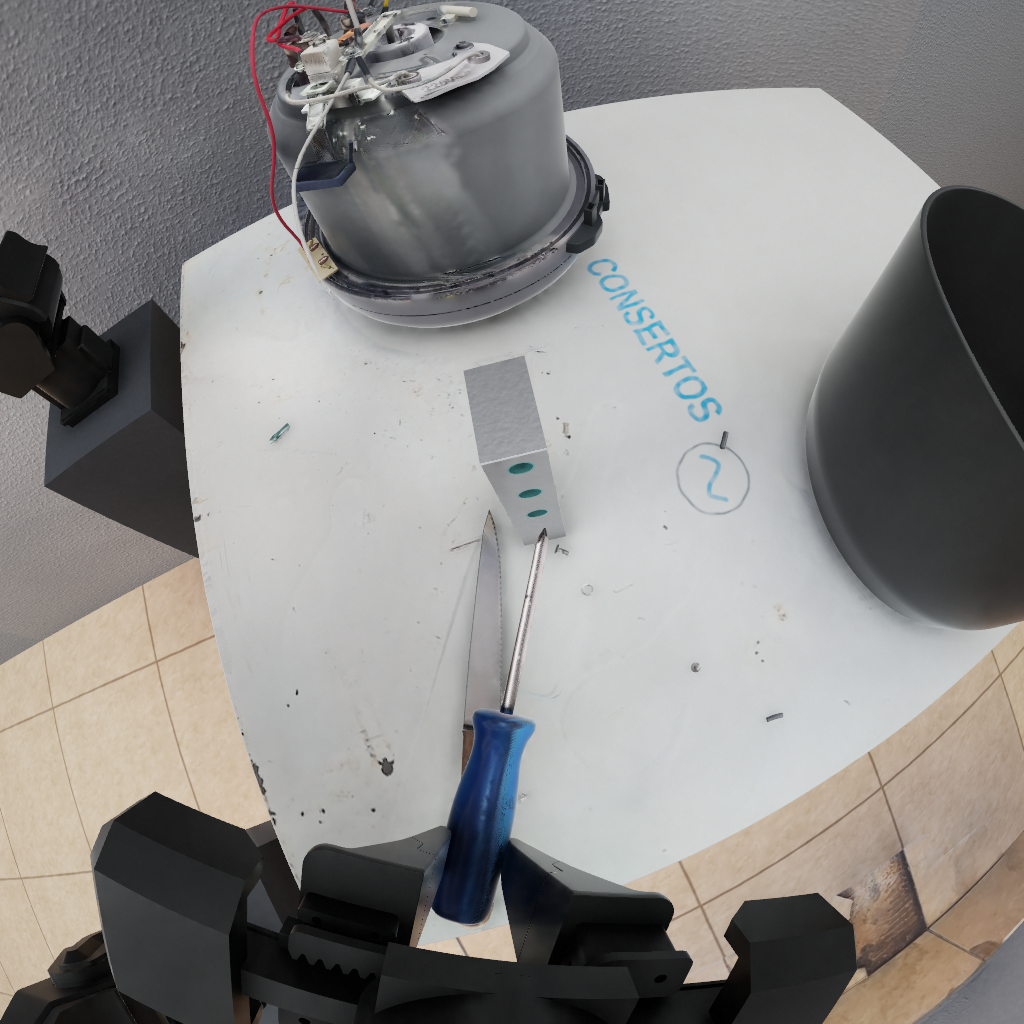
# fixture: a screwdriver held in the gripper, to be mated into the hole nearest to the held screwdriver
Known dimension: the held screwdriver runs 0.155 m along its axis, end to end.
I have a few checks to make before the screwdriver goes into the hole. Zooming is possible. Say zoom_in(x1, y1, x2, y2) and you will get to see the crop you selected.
zoom_in(480, 450, 640, 610)
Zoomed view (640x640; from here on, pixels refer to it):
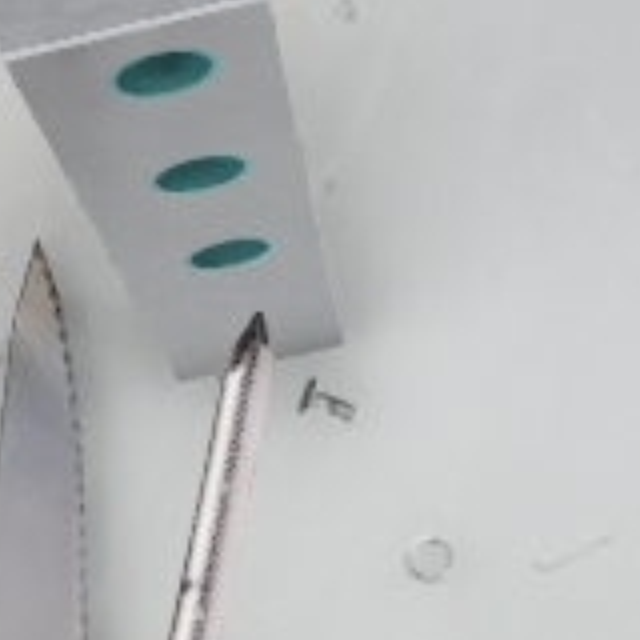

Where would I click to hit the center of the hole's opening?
(200, 174)

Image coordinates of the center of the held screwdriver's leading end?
(260, 313)

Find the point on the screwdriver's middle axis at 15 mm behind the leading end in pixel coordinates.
(228, 467)

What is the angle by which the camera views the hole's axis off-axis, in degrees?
69 degrees

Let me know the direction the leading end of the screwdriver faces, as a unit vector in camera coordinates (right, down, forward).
[0.21, -0.94, 0.27]

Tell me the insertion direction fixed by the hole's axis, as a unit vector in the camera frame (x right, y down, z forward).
[-0.18, -0.93, 0.33]

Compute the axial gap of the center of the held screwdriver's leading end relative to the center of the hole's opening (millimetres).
15 mm

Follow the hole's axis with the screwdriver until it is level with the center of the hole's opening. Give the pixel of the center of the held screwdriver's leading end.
(228, 170)

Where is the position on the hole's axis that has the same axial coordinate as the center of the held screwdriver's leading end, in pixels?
(231, 318)

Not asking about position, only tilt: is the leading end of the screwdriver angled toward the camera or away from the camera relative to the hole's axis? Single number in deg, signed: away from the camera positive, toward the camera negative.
-1

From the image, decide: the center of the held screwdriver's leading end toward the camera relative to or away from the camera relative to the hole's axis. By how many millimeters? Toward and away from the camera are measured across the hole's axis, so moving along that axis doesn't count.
0 mm

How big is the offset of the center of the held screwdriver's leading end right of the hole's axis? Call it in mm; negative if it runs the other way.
3

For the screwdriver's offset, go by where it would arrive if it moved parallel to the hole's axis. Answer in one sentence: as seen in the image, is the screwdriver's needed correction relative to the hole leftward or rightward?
Its needed correction is leftward.

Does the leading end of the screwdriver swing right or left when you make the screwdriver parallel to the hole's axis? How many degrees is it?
Left, 23 degrees
